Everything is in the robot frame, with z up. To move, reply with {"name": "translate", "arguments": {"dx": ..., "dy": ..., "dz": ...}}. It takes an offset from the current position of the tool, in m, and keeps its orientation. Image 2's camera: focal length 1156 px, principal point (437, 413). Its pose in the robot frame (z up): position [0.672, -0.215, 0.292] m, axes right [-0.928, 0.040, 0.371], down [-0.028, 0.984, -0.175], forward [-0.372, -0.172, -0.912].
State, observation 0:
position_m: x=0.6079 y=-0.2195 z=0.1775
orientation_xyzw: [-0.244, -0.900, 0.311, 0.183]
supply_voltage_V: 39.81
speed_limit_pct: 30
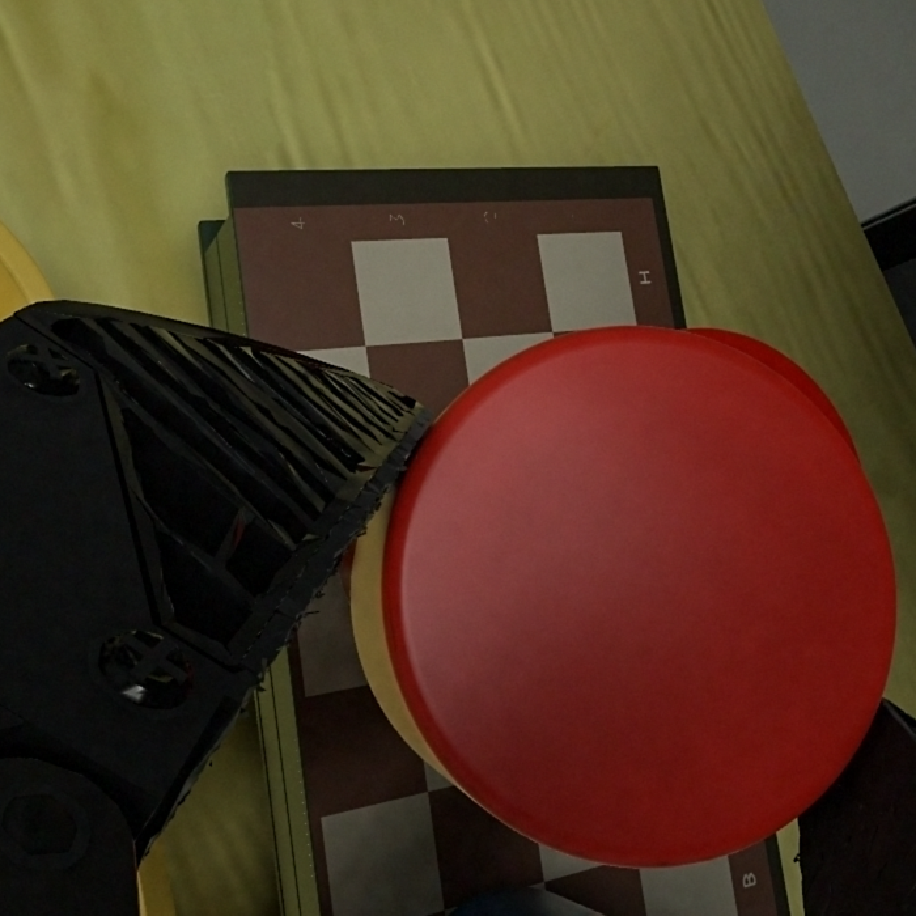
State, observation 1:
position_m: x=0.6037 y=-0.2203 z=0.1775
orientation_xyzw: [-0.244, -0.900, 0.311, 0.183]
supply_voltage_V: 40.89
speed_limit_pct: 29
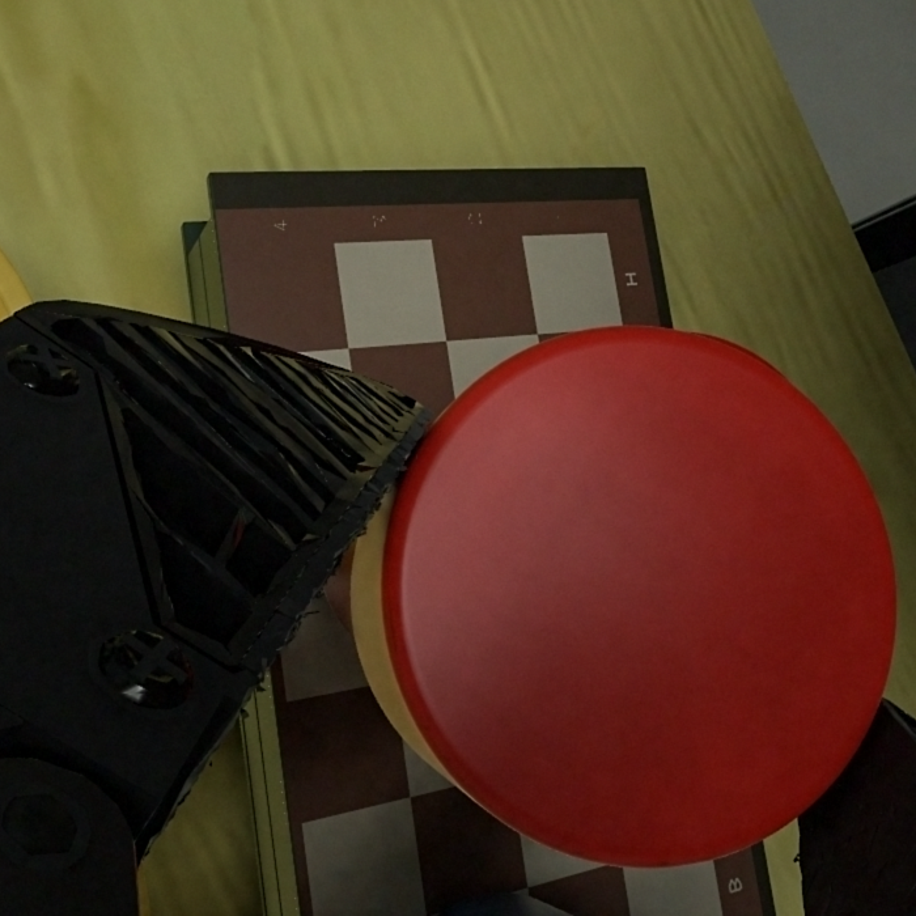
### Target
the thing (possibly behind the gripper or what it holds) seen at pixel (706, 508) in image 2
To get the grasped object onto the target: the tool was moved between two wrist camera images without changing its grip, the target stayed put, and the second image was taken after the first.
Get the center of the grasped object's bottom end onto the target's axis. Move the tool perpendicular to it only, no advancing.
{"name": "translate", "arguments": {"dx": -0.0291, "dy": -0.0117, "dz": 0.0000}}
